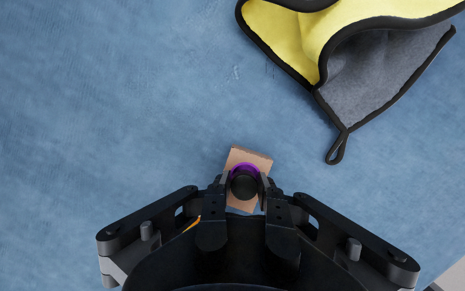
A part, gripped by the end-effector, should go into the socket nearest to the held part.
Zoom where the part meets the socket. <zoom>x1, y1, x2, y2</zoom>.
<zoom>180, 120, 280, 220</zoom>
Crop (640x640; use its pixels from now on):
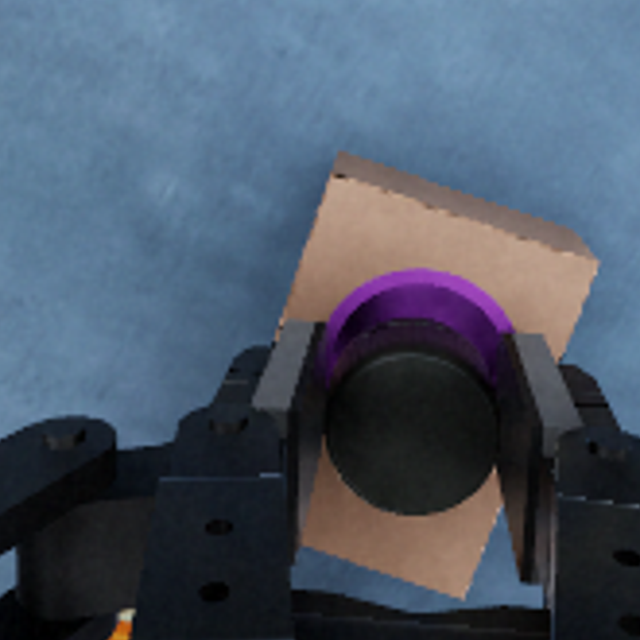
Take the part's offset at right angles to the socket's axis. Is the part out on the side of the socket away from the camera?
Yes
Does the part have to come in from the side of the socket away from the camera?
Yes
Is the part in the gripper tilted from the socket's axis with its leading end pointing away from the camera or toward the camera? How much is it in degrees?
3 degrees away
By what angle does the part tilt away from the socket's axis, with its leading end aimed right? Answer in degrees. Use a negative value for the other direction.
-1
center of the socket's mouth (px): (418, 368)
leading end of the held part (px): (410, 396)
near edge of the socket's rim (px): (413, 283)
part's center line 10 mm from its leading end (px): (412, 417)
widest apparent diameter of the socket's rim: 176 px
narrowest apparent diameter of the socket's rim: 165 px
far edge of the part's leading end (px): (415, 474)
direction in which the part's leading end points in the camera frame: [0.05, -0.11, 0.99]
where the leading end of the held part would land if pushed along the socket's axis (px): (410, 391)
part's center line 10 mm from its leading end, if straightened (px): (411, 421)
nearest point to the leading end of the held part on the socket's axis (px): (419, 372)
